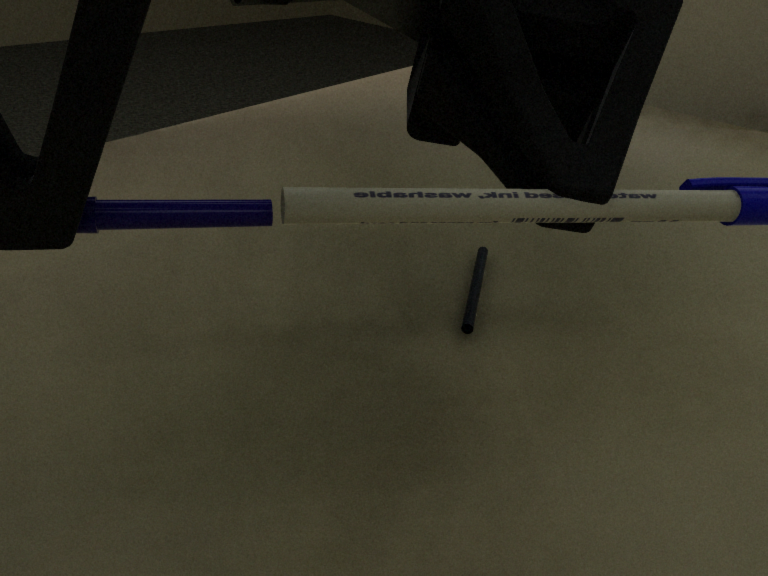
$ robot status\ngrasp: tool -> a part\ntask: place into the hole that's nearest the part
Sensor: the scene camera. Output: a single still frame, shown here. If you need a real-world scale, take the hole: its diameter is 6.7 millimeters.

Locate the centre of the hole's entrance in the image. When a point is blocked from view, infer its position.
(282, 205)

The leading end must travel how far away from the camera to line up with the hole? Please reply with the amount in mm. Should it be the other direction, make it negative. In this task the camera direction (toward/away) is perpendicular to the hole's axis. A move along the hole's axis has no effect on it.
-3.1

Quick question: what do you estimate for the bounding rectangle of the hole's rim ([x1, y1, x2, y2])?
[280, 190, 284, 221]

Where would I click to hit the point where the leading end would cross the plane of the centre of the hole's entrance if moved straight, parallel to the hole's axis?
(281, 212)

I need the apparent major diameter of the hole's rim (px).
31 px

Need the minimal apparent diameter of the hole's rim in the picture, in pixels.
4 px

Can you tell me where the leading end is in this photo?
(271, 212)

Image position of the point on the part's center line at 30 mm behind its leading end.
(129, 214)

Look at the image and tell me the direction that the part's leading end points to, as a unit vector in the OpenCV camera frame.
[0.97, -0.04, 0.26]

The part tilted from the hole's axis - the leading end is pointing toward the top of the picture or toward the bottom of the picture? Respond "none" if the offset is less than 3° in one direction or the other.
none

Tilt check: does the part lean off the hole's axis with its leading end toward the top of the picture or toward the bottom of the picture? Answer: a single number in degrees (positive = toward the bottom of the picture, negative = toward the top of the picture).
-1

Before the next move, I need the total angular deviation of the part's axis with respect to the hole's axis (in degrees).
1°
